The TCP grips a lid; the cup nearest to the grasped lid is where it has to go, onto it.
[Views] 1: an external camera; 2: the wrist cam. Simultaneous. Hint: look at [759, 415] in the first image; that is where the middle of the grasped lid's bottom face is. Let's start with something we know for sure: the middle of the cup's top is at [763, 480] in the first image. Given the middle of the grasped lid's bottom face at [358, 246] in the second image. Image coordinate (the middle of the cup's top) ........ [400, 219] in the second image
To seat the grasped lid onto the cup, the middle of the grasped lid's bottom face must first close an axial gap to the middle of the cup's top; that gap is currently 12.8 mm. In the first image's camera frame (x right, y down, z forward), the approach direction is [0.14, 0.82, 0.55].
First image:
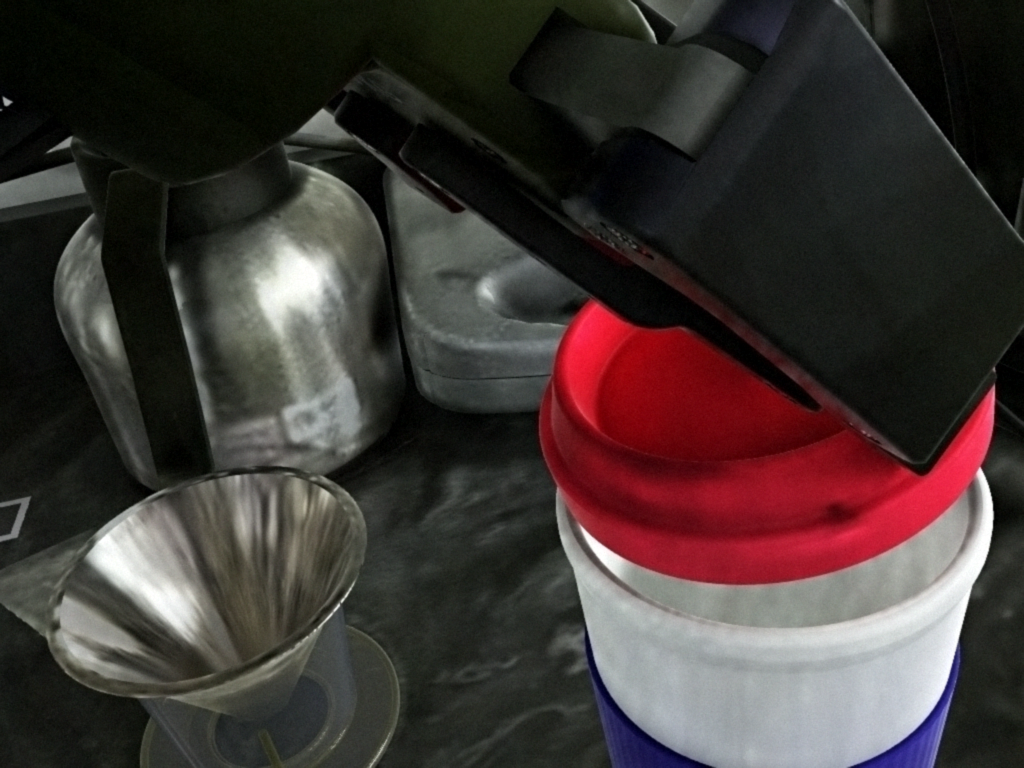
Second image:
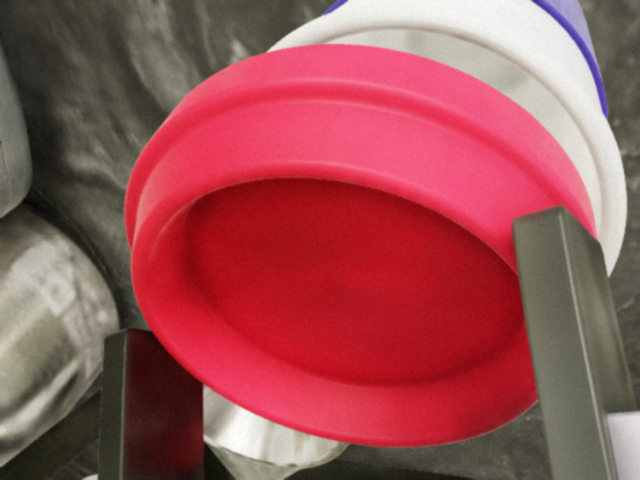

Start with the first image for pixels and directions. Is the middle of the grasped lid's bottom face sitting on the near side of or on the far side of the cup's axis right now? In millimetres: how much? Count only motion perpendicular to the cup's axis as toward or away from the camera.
6.0 mm to the far side
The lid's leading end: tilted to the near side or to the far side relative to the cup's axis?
far side
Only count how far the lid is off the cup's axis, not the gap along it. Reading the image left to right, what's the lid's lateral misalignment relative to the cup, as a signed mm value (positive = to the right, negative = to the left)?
-0.9 mm
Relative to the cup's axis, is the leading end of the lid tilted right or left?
right
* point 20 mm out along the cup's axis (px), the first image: [763, 404]
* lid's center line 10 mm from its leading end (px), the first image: [751, 380]
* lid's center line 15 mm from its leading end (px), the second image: [343, 301]
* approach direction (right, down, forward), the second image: [0.30, -0.55, 0.78]
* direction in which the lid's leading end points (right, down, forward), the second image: [0.23, -0.69, 0.69]
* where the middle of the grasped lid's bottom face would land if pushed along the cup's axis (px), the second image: [373, 214]
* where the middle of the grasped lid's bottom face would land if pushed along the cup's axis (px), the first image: [759, 462]
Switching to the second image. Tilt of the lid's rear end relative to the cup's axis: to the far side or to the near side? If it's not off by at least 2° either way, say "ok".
far side
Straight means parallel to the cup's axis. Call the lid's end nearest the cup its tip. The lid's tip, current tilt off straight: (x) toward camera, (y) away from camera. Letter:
x
